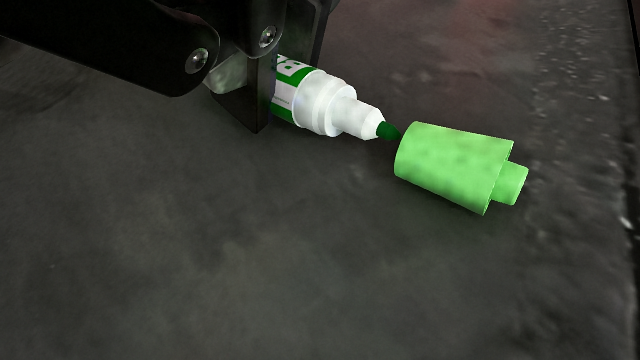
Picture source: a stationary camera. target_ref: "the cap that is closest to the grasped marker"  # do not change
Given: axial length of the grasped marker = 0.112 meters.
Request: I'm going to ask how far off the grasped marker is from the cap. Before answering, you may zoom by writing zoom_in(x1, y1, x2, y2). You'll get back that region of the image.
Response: zoom_in(310, 40, 480, 210)
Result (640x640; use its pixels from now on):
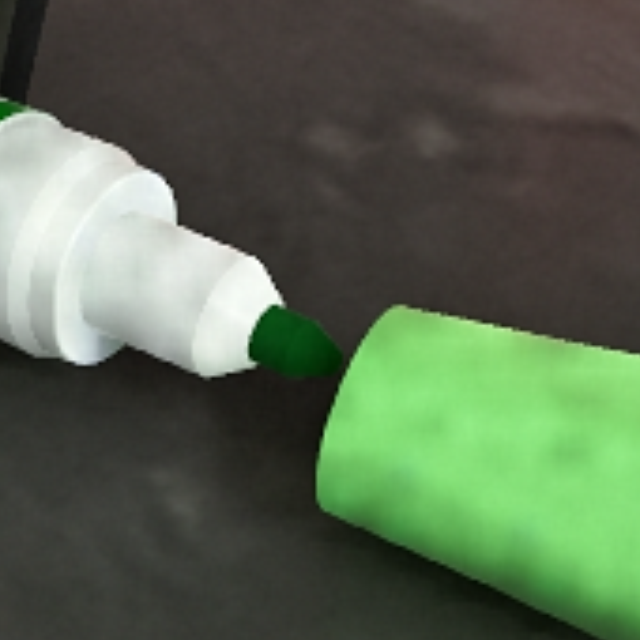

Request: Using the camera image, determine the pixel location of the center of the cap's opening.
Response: (364, 410)

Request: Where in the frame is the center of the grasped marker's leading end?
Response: (338, 364)

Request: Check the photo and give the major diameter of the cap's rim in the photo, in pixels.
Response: 197 px

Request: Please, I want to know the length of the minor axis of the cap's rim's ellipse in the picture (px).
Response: 53 px

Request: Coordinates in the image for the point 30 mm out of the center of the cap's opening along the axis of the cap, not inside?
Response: (15, 293)

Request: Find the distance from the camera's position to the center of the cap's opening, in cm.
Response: 9.8 cm

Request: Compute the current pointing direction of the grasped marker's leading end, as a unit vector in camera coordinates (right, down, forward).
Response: [0.77, 0.43, -0.48]

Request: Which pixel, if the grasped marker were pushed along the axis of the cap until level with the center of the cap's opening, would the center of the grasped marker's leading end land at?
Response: (367, 373)

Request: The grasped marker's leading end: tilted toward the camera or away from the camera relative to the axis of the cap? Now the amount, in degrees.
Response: toward, 3°

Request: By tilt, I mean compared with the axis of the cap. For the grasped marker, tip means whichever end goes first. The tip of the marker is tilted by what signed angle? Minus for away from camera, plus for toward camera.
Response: +3°

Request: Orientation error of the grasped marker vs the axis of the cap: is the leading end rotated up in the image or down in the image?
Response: down
